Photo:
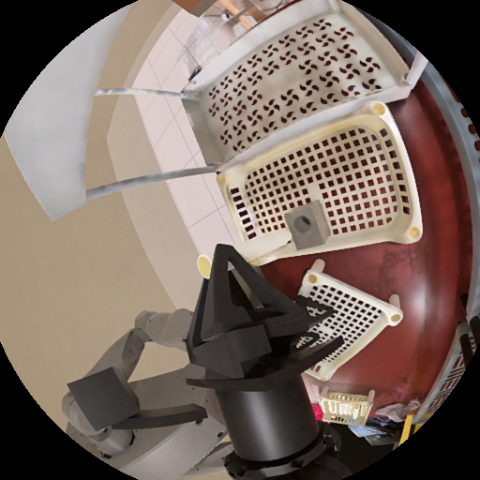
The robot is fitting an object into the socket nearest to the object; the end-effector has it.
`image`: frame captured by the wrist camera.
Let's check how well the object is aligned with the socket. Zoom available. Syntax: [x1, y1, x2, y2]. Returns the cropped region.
[240, 200, 340, 300]
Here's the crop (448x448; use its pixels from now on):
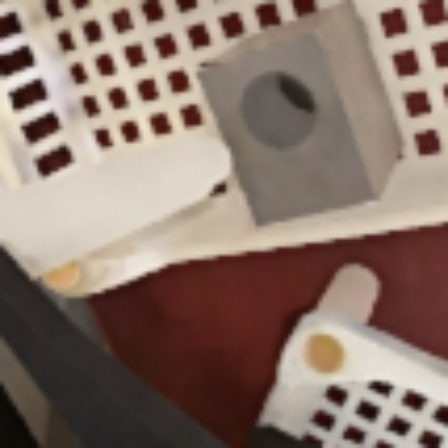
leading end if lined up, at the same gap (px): (261, 127)
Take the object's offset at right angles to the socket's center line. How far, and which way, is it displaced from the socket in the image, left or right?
14.8 mm left
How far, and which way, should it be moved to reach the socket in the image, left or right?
14.8 mm right
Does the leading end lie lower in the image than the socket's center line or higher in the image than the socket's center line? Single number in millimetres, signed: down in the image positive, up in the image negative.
14.8
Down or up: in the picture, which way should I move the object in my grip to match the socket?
up
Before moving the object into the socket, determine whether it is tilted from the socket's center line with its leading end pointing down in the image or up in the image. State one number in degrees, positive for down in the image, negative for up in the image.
10
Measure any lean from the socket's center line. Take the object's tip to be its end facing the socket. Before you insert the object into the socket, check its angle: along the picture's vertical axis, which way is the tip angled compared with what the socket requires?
Down
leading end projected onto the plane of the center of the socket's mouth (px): (228, 142)
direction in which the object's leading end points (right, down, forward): [0.64, -0.19, 0.74]
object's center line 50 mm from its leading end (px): (126, 193)
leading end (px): (209, 160)
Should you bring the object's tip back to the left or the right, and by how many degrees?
The left, 5°
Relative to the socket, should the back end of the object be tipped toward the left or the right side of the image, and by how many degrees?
Toward the right side, 5 degrees
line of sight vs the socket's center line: 25 degrees
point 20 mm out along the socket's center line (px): (257, 131)
